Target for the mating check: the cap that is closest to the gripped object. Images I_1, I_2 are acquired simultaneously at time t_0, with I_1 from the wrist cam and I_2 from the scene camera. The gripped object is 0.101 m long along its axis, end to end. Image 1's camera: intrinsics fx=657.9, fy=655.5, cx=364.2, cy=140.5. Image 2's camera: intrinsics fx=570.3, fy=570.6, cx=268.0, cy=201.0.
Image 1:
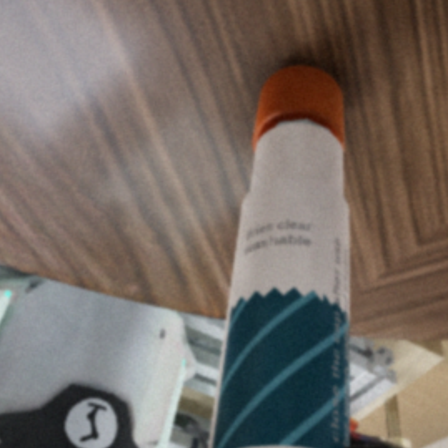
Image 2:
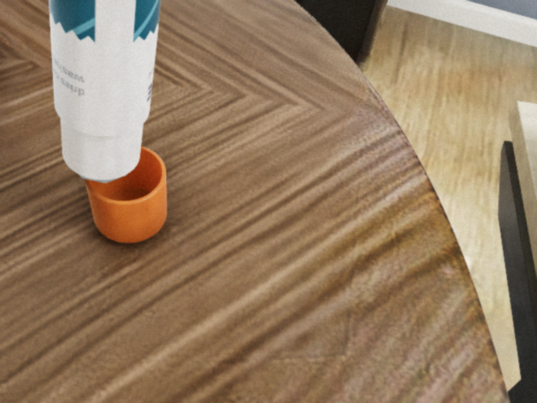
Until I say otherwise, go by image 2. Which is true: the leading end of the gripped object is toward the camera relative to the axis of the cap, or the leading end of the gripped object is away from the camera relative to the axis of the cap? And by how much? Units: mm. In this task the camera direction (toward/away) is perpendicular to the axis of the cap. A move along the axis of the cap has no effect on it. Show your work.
Image 2: leading end at (101, 161), cap at (125, 172)
Image 1: leading end at (300, 143), cap at (298, 145)
Let g be the gap along the axis, d the offset away from image 2's camera, and s the offset to the right in image 2
s ≈ -6.9 mm
In image 2 it looks 4.5 mm out along the axis: 0.66 g + 0.75 d + 0.02 s = 4.5
In image 1 it looks 0.5 mm across the axis (right is positive): 0.99 d - 0.16 s = 0.5
Solving: g = 7.7 mm, d = -0.6 mm
=> 0.6 mm toward

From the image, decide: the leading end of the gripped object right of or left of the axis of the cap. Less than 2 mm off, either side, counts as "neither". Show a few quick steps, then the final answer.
Leading end at (101, 161), cap at (125, 172)
Gap along the axis ≈ 7.7 mm
Pushed straight in, it lands at (104, 176)
Its miss has a component of 21.7 px left
Scale that way ≈ 3.14 px/mm
Offset = 21.7 / 3.14 = 6.9 mm
=> Left

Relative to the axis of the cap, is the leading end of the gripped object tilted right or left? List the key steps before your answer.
Leading end at (101, 161)
50 mm back along its center line: (105, 23)
If it were straight, that would be at (78, 26)
The difference has a component of 27.1 px right
At about 4.14 px/mm, that's 27.1 / 4.14 = 6.5 mm
Its back end leans asin(6.5 / 50) = 7° that way, so its leading end points left
=> Left
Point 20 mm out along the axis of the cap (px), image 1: (295, 192)
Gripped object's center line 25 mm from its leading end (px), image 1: (295, 217)
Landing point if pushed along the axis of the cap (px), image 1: (301, 126)

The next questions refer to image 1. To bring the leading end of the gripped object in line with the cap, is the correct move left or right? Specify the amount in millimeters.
0.5 mm left
